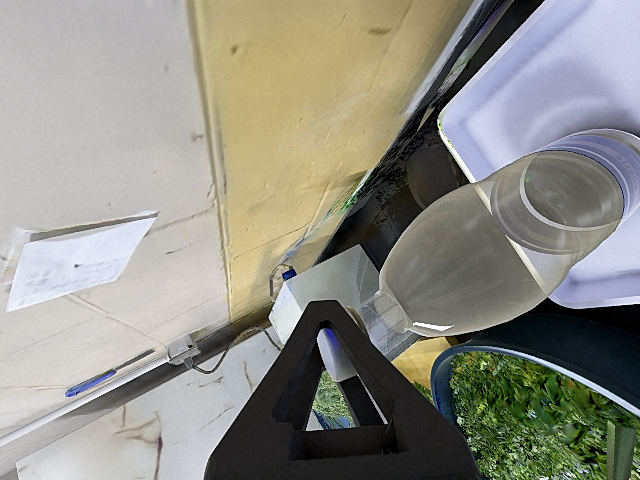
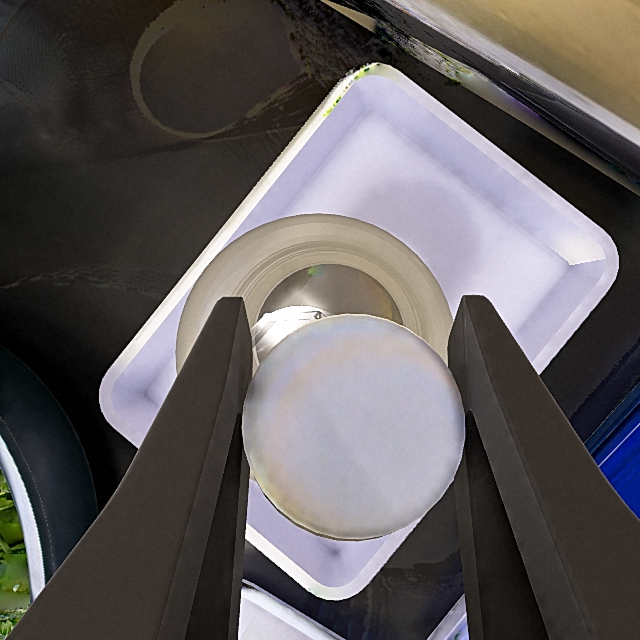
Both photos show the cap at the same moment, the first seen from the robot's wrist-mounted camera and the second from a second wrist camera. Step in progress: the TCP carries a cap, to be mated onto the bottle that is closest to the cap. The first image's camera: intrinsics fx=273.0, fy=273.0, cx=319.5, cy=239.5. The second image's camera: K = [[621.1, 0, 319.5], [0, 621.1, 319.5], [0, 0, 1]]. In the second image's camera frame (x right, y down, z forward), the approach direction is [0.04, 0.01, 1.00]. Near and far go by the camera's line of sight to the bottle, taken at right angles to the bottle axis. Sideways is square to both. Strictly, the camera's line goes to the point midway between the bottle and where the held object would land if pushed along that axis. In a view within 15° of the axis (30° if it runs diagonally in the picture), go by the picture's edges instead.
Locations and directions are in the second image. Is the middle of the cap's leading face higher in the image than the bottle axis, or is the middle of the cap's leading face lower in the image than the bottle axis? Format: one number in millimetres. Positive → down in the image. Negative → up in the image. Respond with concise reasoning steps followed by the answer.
Leading end at (349, 431), bottle at (295, 376)
Gap along the axis ≈ 16.7 mm
Pushed straight on, it lands at (348, 415)
Its miss has a component of 39.3 px down in the image
Scale that way ≈ 5.39 px/mm
Offset = 39.3 / 5.39 = 7.3 mm
Answer: 7.3

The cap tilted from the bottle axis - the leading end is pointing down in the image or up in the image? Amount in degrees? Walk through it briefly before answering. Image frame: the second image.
Leading end at (349, 431)
10 mm back along its center line: (351, 425)
If it were straight, that would be at (350, 443)
The difference has a component of 17.7 px up in the image
At about 7.01 px/mm, that's 17.7 / 7.01 = 2.5 mm
Its tail end leans asin(2.5 / 10) = 14° that way, so its leading end points down in the image
Answer: down, 14°

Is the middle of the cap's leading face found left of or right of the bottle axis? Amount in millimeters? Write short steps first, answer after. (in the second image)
Leading end at (349, 431), bottle at (295, 376)
Gap along the axis ≈ 16.7 mm
Pushed straight on, it lands at (348, 415)
Its miss has a component of 53.6 px right
Scale that way ≈ 5.38 px/mm
Offset = 53.6 / 5.38 = 10.0 mm
Answer: right, 10.0 mm

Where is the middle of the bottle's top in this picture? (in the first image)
(371, 324)

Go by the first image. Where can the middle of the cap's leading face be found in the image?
(358, 338)

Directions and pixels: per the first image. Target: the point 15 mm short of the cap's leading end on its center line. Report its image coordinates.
(330, 348)

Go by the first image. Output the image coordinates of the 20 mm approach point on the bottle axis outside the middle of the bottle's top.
(344, 343)

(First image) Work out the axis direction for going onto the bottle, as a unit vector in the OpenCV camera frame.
[0.82, -0.37, 0.43]

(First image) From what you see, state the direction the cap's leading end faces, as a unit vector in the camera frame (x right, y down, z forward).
[0.94, -0.22, 0.26]

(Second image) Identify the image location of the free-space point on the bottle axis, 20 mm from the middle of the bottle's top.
(284, 387)

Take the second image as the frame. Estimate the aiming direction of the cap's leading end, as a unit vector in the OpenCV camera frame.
[0.02, 0.26, 0.97]

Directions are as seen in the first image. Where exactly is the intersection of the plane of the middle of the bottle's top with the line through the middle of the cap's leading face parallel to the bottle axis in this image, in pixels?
(382, 321)

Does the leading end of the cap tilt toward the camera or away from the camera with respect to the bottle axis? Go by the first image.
toward

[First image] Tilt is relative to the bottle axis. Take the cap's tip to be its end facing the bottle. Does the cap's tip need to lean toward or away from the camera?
It needs to lean away from the camera.
